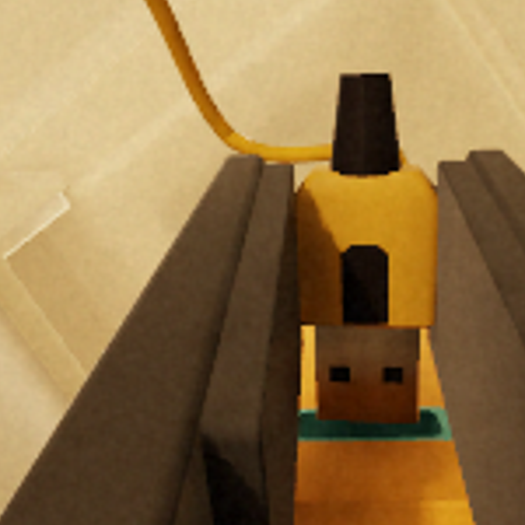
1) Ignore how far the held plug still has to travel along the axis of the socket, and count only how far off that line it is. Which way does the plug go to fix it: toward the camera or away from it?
Away from the camera, 3 mm.
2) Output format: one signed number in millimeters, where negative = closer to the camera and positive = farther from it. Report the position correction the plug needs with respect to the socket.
3
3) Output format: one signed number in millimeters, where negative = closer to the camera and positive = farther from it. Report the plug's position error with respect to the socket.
-3
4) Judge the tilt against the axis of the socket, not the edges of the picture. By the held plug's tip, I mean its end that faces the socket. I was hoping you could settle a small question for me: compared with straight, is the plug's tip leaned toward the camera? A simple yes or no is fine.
No
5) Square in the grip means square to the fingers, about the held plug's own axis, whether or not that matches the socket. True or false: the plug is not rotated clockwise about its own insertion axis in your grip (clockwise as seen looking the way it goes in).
False
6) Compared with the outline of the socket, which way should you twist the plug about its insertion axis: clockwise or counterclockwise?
Twist it counterclockwise.
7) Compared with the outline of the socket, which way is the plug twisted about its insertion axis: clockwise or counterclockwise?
It's twisted clockwise.
